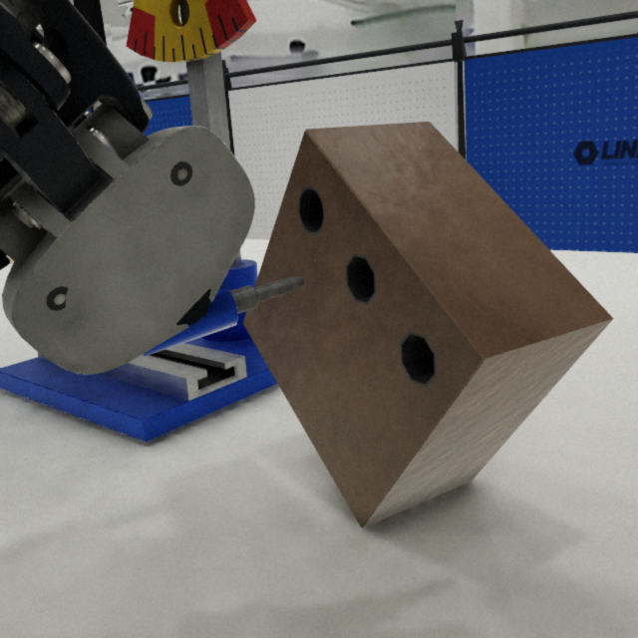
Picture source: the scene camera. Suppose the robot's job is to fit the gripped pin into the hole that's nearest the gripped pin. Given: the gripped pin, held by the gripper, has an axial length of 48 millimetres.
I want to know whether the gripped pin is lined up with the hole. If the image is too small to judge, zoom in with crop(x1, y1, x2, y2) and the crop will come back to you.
crop(140, 150, 430, 440)
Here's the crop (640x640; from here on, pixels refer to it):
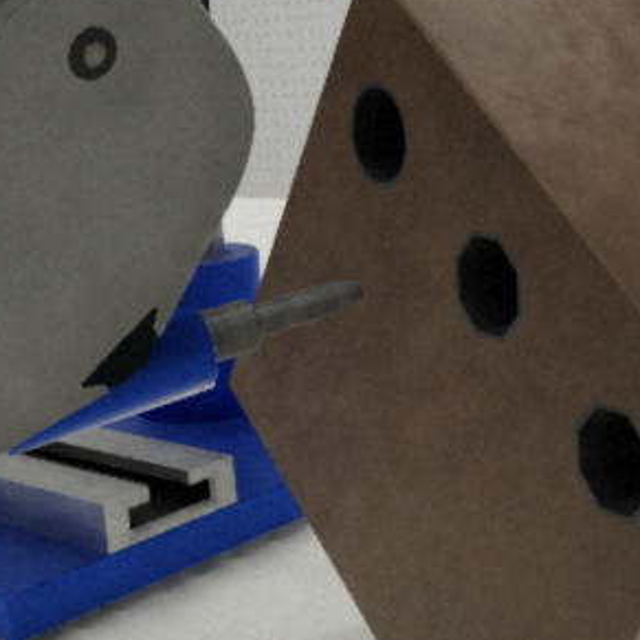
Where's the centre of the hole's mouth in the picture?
(487, 286)
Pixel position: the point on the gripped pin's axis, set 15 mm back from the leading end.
(251, 323)
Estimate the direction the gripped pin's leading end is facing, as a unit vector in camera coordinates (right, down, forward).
[0.87, -0.31, 0.40]
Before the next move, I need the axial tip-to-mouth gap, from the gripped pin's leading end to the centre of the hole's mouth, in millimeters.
14.3
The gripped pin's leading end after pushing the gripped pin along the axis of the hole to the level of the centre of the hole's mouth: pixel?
(450, 270)
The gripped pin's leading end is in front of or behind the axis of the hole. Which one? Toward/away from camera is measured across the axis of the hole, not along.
Behind
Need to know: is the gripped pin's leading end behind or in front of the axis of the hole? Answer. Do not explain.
Behind
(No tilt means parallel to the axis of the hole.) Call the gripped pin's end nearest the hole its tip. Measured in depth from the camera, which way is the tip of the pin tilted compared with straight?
Toward the camera
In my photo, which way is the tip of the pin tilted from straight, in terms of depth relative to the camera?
Toward the camera
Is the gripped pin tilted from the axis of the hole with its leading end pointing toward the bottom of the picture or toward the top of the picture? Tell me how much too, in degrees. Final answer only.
6 deg up
